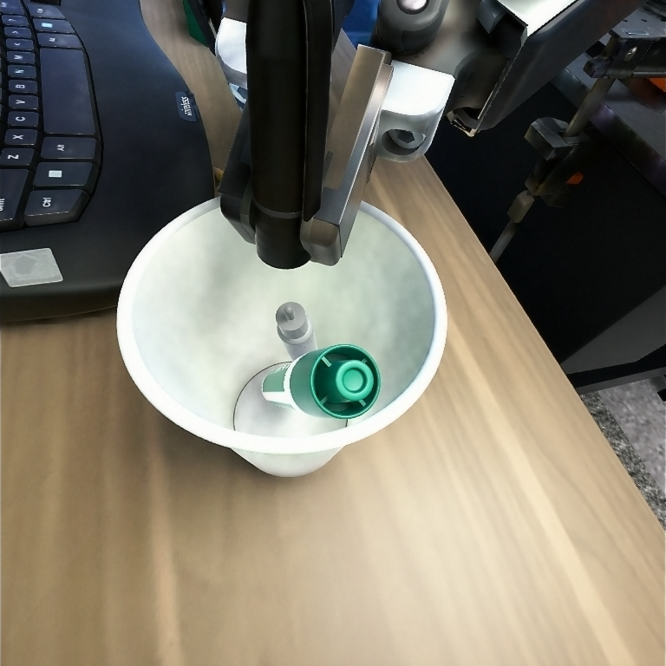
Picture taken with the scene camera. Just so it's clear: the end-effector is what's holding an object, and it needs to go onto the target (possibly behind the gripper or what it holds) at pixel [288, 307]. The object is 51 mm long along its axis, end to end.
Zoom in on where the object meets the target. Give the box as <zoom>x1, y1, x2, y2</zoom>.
<zoom>120, 120, 400, 400</zoom>
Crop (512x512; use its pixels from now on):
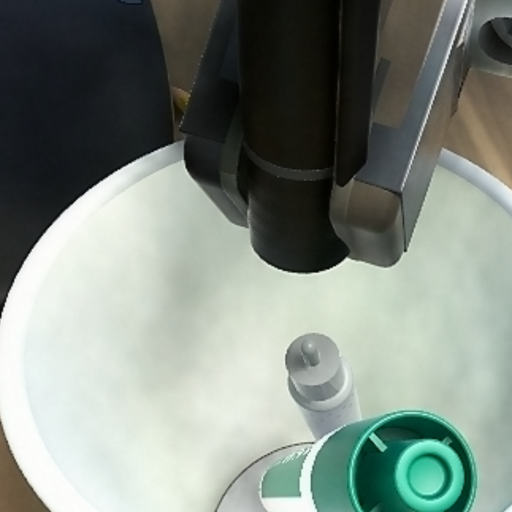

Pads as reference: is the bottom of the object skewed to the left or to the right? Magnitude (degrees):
0°

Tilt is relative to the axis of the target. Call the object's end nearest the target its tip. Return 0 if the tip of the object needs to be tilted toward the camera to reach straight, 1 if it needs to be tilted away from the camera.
1

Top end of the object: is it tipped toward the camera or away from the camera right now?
away

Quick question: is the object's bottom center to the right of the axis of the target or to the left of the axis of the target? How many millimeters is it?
Left, 0.7 mm

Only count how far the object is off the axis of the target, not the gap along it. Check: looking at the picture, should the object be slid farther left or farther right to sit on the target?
Farther right

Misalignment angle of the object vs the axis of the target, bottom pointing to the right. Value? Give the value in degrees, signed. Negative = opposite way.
-1

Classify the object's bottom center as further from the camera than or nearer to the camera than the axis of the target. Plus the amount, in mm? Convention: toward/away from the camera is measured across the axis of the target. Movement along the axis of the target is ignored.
Nearer, 3.0 mm
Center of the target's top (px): (308, 343)
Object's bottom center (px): (302, 235)
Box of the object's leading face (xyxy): [249, 200, 354, 274]
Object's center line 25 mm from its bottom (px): (303, 27)
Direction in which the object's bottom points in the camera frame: [-0.11, 0.56, 0.82]
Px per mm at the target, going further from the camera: 5.4
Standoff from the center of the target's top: 26.4 mm
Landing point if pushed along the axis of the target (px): (304, 360)
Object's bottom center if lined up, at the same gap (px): (308, 217)
